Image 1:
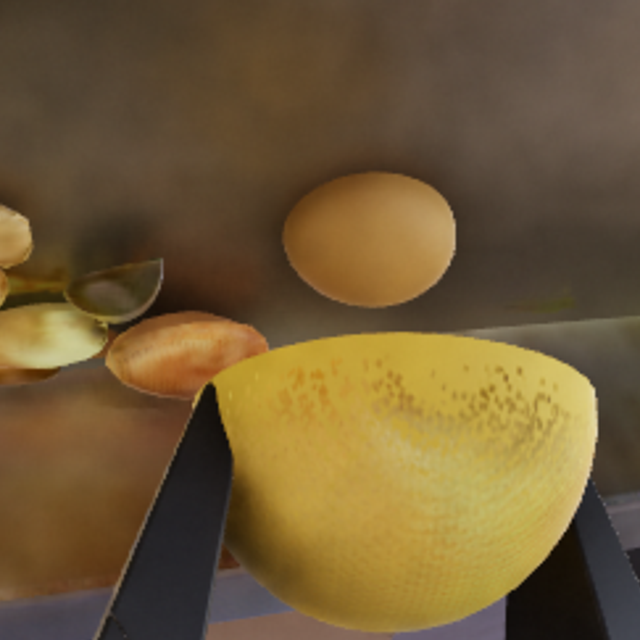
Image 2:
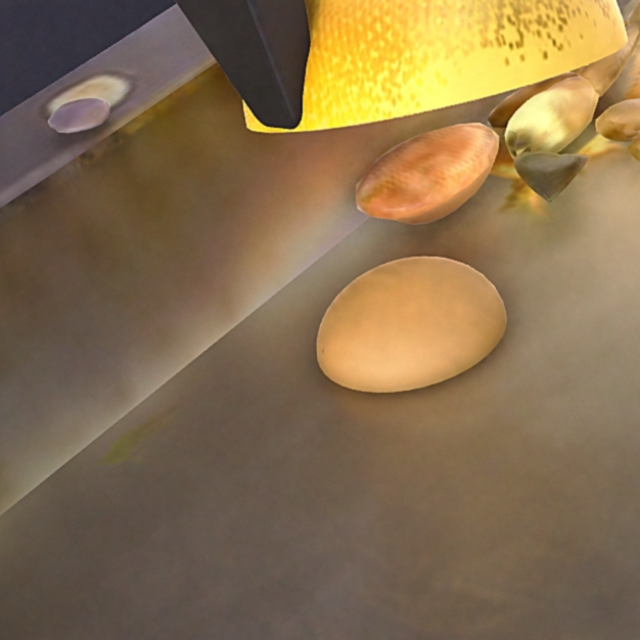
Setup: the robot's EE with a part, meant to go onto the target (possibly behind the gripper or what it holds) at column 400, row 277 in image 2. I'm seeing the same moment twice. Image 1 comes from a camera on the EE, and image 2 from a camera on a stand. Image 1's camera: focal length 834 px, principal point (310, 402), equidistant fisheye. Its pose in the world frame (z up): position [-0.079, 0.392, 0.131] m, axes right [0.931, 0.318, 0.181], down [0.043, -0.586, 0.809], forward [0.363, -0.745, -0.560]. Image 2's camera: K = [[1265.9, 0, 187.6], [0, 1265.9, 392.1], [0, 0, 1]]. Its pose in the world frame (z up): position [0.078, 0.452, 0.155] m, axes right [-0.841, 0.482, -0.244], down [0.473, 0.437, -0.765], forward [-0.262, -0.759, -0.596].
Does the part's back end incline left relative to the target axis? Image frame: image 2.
yes

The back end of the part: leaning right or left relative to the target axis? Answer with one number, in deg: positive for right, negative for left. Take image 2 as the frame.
-2

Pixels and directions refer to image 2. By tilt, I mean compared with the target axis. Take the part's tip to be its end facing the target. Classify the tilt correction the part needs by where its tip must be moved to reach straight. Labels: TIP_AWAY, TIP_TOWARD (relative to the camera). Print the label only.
TIP_AWAY

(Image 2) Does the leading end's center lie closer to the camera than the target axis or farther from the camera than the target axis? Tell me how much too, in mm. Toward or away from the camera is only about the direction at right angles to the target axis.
2.2 mm farther

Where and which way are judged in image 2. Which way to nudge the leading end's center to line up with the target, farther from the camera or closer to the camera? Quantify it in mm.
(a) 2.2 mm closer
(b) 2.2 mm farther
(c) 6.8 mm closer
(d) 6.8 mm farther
a

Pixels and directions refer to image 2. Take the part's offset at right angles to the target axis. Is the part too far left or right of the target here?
right
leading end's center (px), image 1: (396, 423)
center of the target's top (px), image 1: (386, 281)
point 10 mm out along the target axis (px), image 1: (401, 324)
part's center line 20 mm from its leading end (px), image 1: (391, 558)
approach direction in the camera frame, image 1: [-0.18, -0.81, 0.56]
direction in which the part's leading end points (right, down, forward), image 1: [0.06, -0.93, 0.36]
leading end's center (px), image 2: (423, 85)
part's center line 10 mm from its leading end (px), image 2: (410, 18)
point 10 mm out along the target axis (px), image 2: (391, 226)
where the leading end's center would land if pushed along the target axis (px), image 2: (449, 261)
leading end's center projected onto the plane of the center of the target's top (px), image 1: (349, 265)
